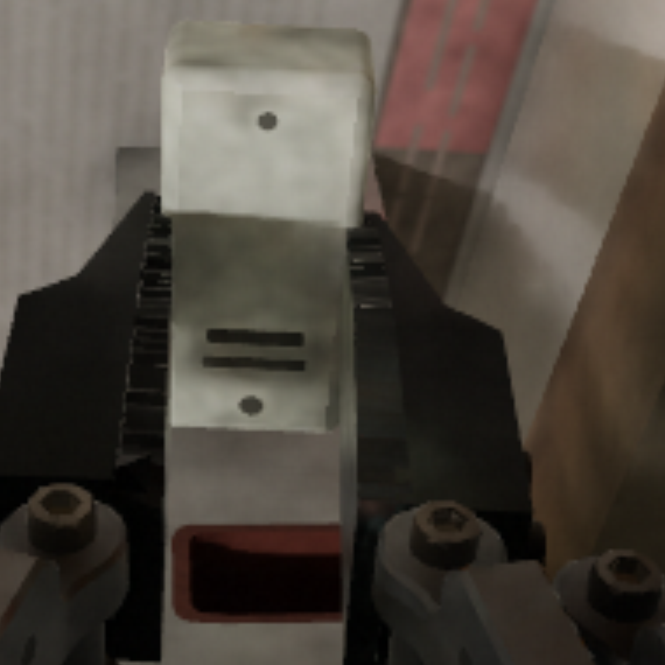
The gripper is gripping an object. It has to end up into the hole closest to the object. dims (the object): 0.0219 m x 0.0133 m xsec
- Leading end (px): (250, 401)
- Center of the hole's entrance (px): (279, 571)
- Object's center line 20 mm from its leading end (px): (258, 267)
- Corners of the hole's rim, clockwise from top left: (188, 531), (362, 530), (374, 613), (190, 615)
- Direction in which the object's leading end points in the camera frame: [-0.04, 0.77, 0.64]
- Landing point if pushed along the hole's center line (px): (243, 536)
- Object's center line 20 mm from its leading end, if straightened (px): (257, 268)
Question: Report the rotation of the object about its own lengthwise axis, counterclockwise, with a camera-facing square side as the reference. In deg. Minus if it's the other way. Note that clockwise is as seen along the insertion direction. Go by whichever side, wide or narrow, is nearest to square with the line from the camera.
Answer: 1
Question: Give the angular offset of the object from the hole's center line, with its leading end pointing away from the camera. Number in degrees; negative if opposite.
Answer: -1
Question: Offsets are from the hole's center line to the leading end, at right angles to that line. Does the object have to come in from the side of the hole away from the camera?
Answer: Yes
